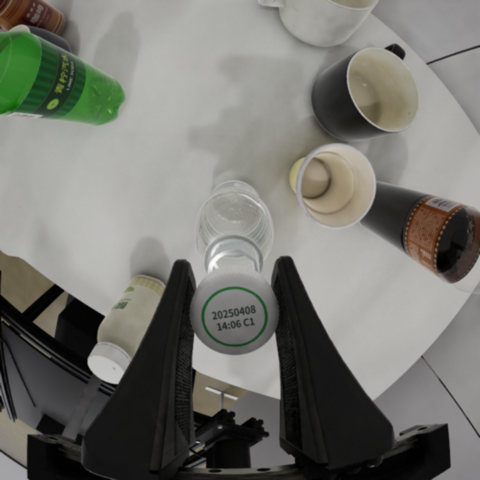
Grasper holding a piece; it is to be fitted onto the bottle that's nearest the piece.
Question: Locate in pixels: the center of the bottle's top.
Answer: [233, 273]
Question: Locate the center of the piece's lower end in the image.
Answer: [234, 304]
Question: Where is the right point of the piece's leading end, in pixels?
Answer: [274, 303]
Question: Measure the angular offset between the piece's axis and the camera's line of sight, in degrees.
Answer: 20°
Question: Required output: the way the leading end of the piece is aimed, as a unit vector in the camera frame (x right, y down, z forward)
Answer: [-0.03, -0.09, 1.00]
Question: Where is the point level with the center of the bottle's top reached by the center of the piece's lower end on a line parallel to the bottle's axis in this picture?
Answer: [233, 273]
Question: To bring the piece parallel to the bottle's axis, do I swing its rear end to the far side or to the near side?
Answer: Far side
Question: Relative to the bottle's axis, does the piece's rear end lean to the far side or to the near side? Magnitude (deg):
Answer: Near side, 14°
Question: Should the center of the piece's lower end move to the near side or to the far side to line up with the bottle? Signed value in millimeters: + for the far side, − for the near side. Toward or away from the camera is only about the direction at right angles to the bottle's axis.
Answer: 0.5
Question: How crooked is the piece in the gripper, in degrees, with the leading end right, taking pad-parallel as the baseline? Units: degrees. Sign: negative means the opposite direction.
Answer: 0
